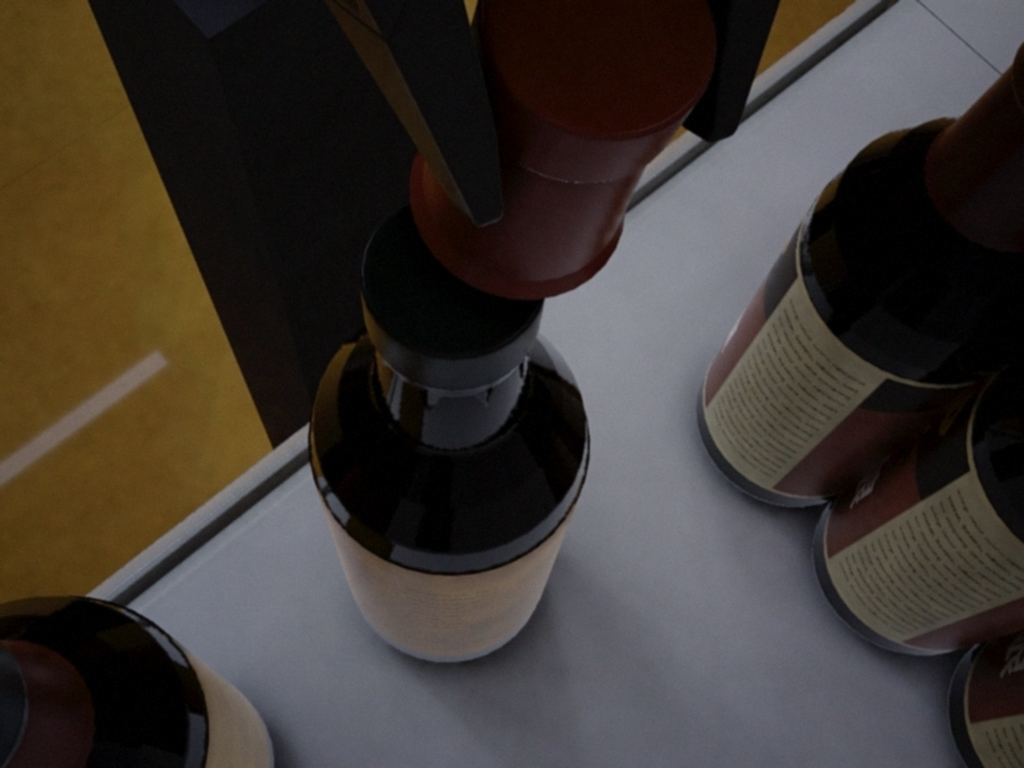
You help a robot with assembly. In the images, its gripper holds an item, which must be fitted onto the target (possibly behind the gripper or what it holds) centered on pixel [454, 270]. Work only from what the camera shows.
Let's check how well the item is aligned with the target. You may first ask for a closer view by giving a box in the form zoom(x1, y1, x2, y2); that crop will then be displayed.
zoom(80, 0, 640, 560)
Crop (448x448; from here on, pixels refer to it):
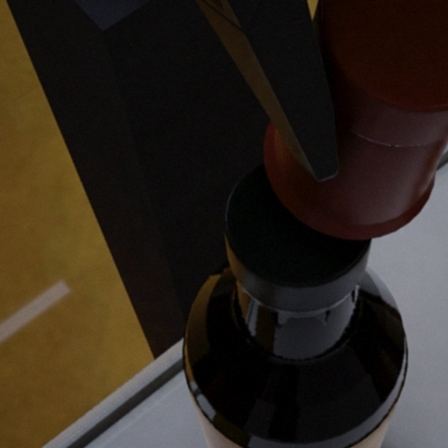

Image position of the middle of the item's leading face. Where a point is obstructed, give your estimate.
(351, 157)

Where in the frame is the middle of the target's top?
(299, 216)

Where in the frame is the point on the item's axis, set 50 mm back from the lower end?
(407, 46)

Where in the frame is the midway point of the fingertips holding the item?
(419, 132)

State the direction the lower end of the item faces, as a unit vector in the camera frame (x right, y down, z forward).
[-0.19, 0.24, 0.95]

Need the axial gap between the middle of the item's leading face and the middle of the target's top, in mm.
7.1 mm

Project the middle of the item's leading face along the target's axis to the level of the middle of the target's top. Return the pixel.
(349, 172)

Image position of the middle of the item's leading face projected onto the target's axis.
(299, 202)

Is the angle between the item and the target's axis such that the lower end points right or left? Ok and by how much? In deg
left, 8°

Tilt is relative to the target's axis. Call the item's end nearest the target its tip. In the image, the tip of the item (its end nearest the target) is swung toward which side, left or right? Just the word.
left

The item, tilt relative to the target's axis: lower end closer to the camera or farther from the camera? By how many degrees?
farther, 6°

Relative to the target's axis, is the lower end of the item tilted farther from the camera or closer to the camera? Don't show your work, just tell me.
farther

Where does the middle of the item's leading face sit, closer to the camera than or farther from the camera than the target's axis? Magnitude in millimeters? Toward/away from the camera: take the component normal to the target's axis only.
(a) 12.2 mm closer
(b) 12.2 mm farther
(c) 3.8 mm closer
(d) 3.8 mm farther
b

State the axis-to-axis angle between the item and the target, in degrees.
10°
